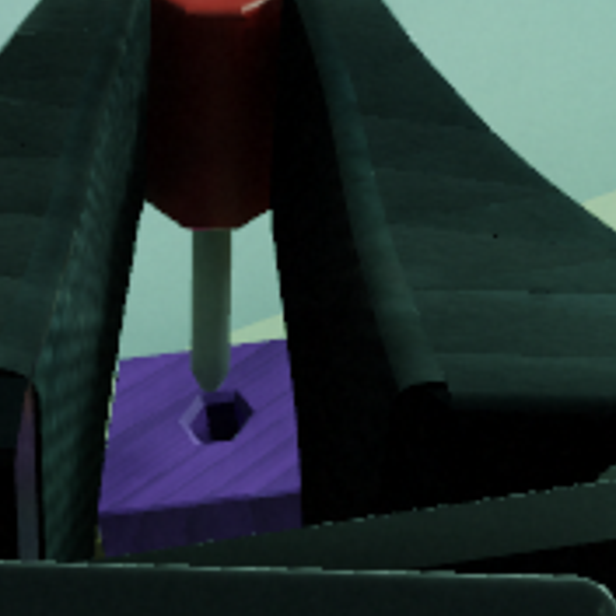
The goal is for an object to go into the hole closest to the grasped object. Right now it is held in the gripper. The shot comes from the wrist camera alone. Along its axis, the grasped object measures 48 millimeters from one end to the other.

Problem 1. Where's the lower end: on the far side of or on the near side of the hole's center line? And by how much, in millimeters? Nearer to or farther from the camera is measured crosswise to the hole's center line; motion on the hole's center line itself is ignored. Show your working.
Lower end at [209, 385], hole at [216, 416]
Gap along the axis ≈ 6.1 mm
Pushed straight in, it lands at [220, 433]
Its miss has a component of 17.6 px to the near side
Scale that way ≈ 6.97 px/mm
Offset = 17.6 / 6.97 = 2.5 mm
Final answer: near side, 2.5 mm
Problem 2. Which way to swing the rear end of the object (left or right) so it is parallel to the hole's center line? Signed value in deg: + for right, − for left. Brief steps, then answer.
Lower end at [209, 385]
30 mm back along its center line: [213, 140]
If it were straight, that would be at [155, 132]
The difference has a component of 54.0 px right
At about 10.32 px/mm, that's 54.0 / 10.32 = 5.2 mm
Its rear end leans asin(5.2 / 30) = 10° that way, so its lower end points left
Final answer: -10
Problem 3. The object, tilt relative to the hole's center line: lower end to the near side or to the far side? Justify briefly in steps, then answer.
If it were straight, the object would be seen about 50° from end-on
It's seen about 45° from end-on
Its rear end leans 50 - 45 = 5° to the near side, so its lower end points to the far side
Final answer: far side
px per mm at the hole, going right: 9.4
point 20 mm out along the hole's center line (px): [182, 256]
